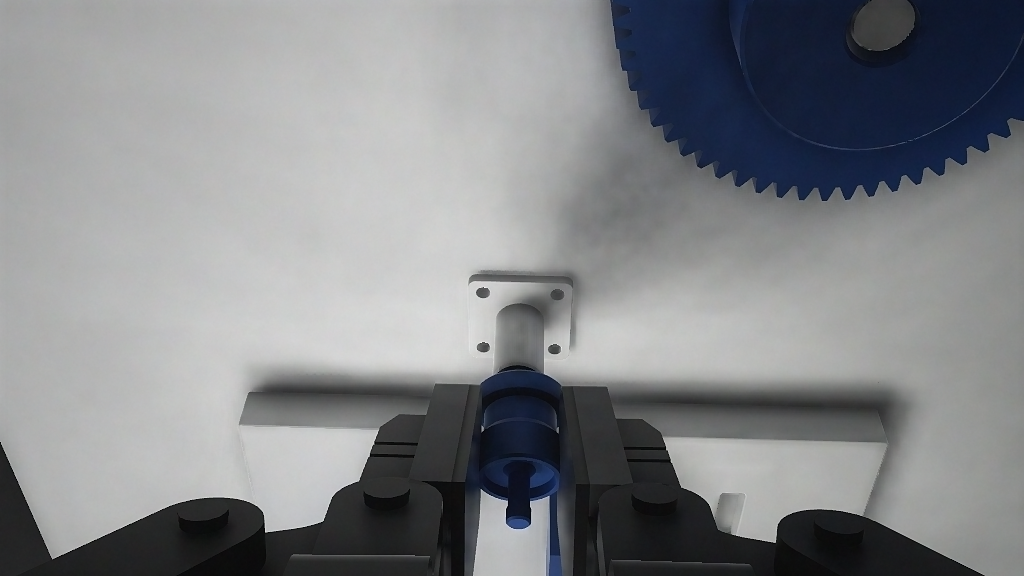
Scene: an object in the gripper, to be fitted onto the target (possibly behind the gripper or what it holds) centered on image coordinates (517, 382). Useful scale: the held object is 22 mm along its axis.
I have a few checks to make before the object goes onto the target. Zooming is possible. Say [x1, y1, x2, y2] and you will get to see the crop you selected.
[410, 330, 650, 570]
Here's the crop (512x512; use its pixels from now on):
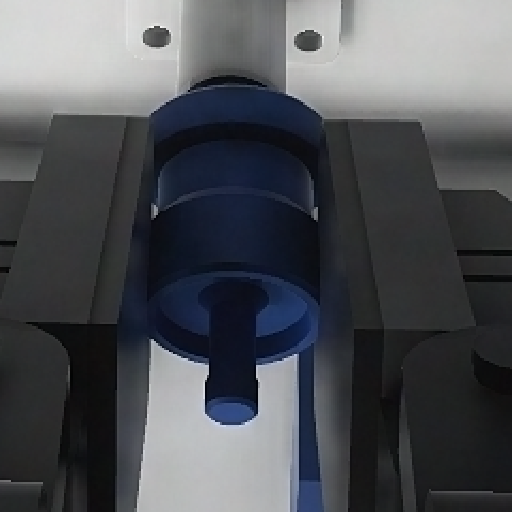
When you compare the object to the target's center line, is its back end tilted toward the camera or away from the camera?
Away
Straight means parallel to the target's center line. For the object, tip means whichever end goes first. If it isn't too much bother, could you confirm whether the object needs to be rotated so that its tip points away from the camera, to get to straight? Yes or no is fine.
Yes
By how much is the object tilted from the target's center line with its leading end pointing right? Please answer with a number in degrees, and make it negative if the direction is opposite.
-1
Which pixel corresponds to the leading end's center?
[236, 140]
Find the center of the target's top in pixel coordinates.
[230, 112]
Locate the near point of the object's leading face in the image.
[238, 80]
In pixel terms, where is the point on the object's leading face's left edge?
[137, 138]
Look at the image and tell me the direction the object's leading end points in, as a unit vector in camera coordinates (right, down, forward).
[0.02, -0.75, 0.66]
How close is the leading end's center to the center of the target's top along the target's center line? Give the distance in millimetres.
2.9 mm
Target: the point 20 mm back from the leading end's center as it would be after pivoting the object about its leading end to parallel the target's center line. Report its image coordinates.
[230, 355]
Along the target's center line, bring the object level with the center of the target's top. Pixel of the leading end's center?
[236, 112]
